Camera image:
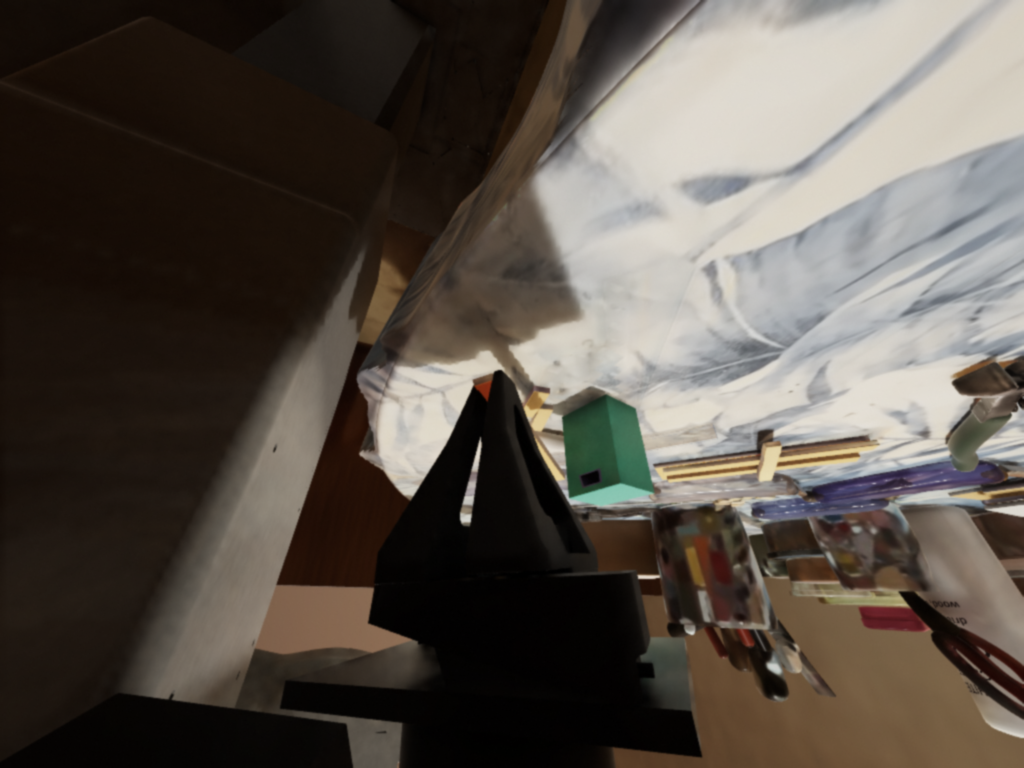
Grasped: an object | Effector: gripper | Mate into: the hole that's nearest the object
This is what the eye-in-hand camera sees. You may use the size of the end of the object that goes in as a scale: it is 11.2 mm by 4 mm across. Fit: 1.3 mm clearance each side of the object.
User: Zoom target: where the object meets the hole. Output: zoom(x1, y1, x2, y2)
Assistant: zoom(530, 430, 630, 530)
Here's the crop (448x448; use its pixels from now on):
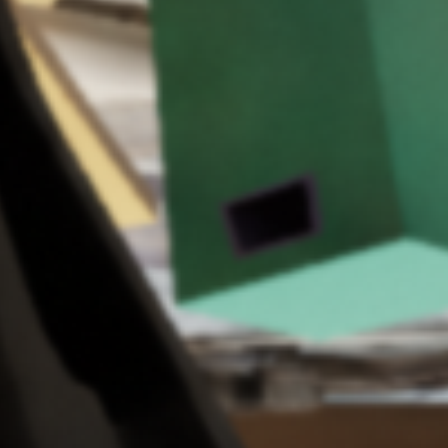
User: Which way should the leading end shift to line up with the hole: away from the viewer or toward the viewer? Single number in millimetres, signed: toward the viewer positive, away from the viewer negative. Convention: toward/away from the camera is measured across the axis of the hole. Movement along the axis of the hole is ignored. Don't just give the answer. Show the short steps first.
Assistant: Leading end at [116, 215], hole at [268, 218]
Gap along the axis ≈ 14.2 mm
Pushed straight in, it lands at [191, 235]
Its miss has a component of 72.1 px away from the viewer
Scale that way ≈ 5.54 px/mm
Offset = 72.1 / 5.54 = 13.0 mm
Answer: 13.0
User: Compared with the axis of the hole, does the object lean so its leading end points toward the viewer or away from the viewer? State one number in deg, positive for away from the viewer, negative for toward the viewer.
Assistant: 23
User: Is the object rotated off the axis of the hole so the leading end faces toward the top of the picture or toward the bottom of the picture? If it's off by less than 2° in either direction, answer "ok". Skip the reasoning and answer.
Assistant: down
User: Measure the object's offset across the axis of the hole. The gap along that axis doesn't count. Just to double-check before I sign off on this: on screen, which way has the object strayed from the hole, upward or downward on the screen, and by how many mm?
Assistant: Downward, 4.8 mm
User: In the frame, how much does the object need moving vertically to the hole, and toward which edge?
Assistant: 4.8 mm, toward the top edge
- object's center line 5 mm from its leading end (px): [103, 199]
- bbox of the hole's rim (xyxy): [226, 181, 312, 250]
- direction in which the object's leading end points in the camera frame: [0.41, 0.61, 0.68]
